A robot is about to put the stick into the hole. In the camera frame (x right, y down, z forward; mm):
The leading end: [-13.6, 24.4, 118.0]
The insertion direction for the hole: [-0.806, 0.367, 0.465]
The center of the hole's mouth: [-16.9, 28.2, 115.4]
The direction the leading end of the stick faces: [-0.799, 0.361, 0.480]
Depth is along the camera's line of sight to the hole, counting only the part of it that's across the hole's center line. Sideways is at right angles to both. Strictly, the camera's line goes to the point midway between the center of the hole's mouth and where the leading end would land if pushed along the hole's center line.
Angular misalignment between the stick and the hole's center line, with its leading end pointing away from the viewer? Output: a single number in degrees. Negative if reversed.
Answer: 1
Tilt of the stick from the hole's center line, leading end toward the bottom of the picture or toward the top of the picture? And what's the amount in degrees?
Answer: 0°
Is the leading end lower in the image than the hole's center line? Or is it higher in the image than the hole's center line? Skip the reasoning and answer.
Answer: Higher
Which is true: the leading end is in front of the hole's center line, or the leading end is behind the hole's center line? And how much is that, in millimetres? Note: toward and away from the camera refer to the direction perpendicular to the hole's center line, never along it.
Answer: Behind, 4.0 mm
